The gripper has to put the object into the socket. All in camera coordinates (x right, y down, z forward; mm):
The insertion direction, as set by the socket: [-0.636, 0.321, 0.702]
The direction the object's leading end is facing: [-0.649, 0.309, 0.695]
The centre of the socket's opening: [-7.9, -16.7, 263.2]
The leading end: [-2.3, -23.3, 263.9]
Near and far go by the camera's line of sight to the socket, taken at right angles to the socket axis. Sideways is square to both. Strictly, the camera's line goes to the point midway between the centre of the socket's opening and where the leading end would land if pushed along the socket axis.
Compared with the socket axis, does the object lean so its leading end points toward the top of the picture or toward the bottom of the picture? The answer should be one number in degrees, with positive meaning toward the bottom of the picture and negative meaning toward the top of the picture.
-1.0

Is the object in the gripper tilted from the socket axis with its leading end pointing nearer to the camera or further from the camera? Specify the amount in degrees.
nearer, 0.4°

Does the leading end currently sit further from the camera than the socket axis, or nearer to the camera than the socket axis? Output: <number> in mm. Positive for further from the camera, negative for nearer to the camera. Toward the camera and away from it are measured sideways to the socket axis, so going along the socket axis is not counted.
6.4

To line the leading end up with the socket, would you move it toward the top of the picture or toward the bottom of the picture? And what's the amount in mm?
down, 2.7 mm
